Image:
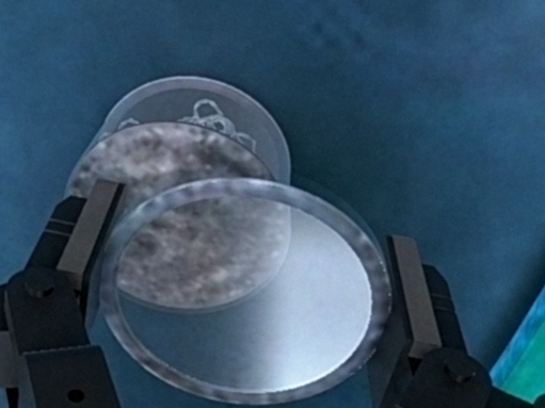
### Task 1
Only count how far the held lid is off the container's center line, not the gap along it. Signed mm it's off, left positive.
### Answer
-18 mm
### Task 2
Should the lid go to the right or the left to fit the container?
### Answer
It should go to the left.
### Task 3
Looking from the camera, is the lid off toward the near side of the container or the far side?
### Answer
Near side
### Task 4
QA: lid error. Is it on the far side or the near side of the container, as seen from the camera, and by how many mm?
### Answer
Near side, 10 mm
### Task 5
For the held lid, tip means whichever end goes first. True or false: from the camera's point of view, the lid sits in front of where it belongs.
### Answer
True
